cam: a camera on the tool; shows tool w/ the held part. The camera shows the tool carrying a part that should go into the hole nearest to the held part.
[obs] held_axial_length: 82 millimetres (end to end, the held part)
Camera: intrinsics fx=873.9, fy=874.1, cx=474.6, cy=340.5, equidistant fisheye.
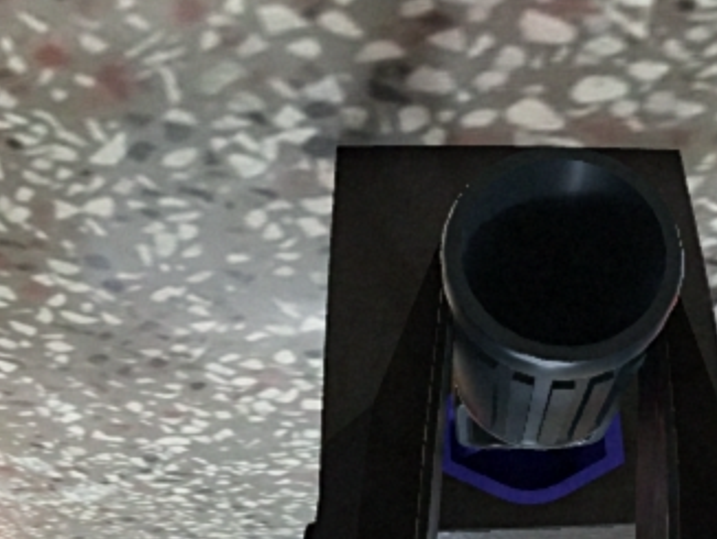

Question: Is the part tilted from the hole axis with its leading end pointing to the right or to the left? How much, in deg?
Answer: right, 0.7°
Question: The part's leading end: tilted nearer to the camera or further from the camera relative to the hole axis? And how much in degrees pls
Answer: further, 9.7°
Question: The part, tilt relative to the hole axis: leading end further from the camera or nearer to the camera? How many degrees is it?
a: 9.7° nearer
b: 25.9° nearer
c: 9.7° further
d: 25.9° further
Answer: c
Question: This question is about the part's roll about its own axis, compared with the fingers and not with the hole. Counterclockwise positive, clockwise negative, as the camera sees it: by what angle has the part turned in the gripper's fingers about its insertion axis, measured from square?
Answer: 4.4°
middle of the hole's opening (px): (527, 433)
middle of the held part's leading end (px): (527, 425)
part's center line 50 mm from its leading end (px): (544, 342)
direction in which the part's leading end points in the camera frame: [0.01, 0.33, 0.94]
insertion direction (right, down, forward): [-0.05, 0.48, 0.88]
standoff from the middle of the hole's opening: 5 mm
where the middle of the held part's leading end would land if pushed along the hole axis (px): (524, 434)
